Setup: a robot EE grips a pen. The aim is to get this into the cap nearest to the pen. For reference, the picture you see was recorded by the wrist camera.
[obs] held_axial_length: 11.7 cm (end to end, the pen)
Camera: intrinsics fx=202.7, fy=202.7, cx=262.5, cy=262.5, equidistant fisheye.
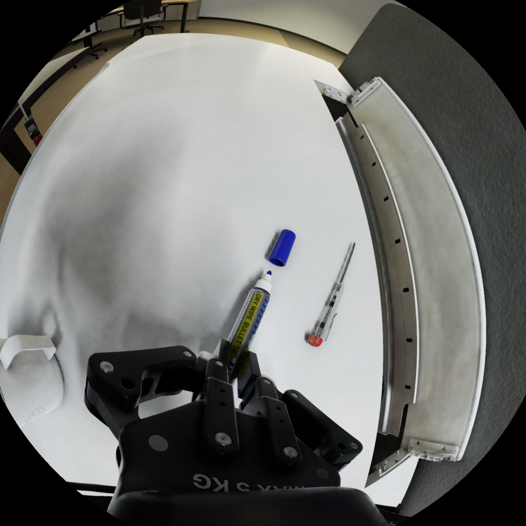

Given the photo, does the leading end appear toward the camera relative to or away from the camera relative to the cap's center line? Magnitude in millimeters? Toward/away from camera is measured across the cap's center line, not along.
Hard to tell from this view: somewhere between 10.0 mm toward and 2.0 mm away. I'd look again from closer, or from another side.
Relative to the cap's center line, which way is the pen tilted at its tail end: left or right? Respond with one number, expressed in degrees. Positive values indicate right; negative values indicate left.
1
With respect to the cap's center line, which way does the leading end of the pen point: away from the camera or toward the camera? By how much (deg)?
Away, 12°
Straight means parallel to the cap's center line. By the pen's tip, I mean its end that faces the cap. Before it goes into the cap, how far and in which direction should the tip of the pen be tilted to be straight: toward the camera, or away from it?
12° toward the camera
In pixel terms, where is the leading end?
(270, 270)
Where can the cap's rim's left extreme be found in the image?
(269, 259)
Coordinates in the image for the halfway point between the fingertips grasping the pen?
(232, 356)
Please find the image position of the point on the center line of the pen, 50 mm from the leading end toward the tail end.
(250, 316)
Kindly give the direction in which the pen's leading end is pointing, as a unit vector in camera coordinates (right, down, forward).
[0.36, -0.77, 0.53]
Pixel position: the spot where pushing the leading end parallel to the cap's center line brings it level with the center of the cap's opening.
(275, 259)
